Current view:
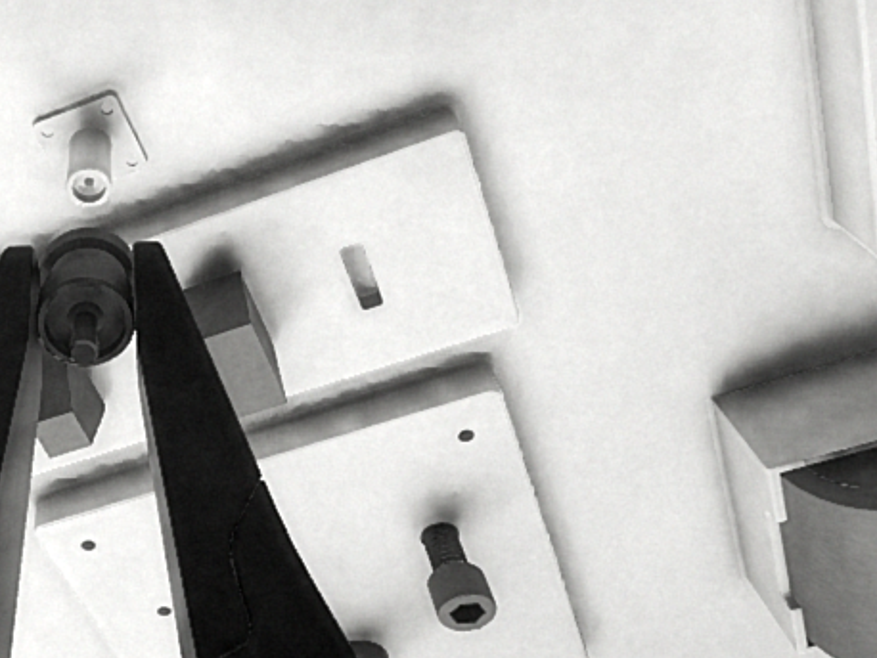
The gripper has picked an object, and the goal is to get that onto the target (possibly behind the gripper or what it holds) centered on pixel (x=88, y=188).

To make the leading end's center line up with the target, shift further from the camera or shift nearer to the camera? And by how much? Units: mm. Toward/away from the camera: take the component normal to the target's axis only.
3.9 mm further
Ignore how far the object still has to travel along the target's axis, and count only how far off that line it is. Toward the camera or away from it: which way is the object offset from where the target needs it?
Toward
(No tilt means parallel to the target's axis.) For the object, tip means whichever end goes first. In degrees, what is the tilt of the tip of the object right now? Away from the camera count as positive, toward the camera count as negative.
+9°
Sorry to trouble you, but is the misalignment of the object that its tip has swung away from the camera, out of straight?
Yes
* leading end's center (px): (88, 270)
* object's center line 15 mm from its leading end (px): (85, 324)
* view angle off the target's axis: 32°
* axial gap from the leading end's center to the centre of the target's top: 29.2 mm
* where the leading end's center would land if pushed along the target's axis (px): (91, 169)
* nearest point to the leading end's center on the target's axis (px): (85, 291)
